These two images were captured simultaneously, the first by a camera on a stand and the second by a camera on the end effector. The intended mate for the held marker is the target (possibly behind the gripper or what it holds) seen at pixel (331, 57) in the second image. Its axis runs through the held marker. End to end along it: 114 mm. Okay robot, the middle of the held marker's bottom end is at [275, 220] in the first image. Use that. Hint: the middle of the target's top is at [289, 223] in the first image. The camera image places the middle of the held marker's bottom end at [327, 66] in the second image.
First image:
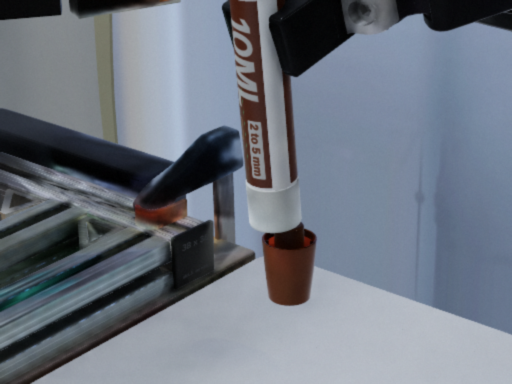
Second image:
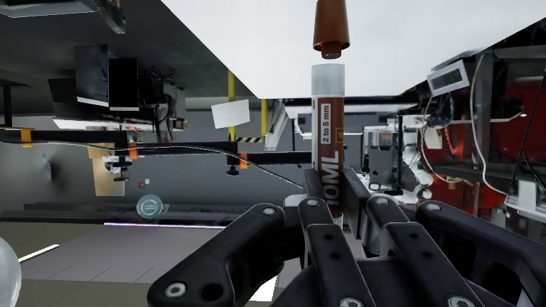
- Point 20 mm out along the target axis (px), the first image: [289, 170]
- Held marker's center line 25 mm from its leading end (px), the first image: [270, 154]
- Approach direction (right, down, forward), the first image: [0.01, 0.92, 0.40]
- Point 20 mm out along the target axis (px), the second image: [331, 96]
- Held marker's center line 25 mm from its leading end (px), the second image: [327, 113]
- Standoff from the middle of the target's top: 3.0 mm
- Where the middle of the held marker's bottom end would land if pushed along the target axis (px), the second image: [327, 60]
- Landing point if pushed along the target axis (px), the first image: [275, 228]
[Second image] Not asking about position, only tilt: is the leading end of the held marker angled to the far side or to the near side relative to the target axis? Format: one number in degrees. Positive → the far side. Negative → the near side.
-5
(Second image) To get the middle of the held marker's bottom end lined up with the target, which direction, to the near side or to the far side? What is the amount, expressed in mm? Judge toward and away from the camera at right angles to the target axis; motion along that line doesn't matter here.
5.7 mm to the near side
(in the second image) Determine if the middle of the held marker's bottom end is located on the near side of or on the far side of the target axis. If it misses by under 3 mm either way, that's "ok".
Far side
